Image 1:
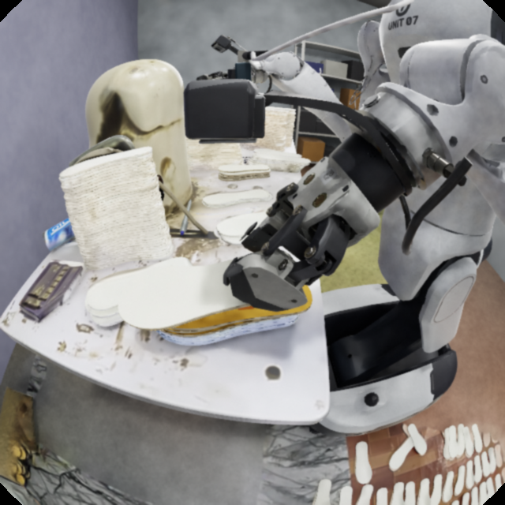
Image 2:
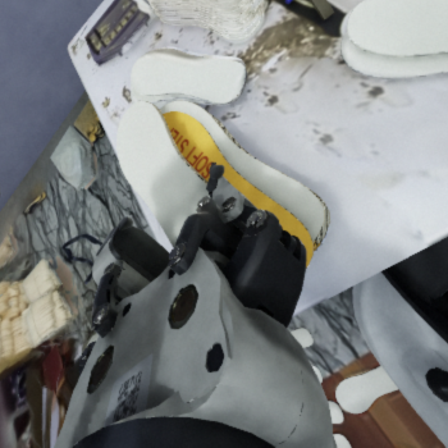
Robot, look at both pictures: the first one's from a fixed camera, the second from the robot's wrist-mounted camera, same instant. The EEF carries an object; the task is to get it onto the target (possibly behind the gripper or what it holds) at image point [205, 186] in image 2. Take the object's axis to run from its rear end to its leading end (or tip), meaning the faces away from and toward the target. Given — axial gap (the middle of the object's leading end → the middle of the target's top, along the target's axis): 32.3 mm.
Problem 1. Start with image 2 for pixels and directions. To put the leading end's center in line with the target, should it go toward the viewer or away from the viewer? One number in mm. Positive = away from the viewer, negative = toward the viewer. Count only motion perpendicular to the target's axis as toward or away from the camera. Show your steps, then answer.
Image 2: leading end at [159, 173], target at [205, 186]
Image 1: leading end at [198, 292], target at [227, 301]
Let g be the gap along the axis, d the offset away from image 2's camera, and s the offset downward in image 2
s ≈ -4.0 mm
In image 2 it looks 41.1 mm out along the axis: 0.41 g + 0.91 d + 0.02 s = 41.1
In image 1 it looks 10.0 mm out along the axis: 0.62 g - 0.41 d - 0.67 s = 10.0
Solving: g = 32.2 mm, d = 30.8 mm
So: -30.8

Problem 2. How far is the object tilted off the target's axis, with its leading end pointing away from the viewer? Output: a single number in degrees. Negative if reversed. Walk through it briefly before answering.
If it were straight, the object would be seen about 35° from end-on
It's seen about 51° from end-on
Its rear end leans 51 - 35 = 16° away from the viewer, so its leading end points toward the viewer
So: -16

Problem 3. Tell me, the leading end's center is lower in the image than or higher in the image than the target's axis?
higher
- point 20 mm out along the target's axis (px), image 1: [227, 289]
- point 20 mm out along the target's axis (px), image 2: [196, 184]
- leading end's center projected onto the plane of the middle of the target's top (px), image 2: [178, 177]
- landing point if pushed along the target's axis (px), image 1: [202, 312]
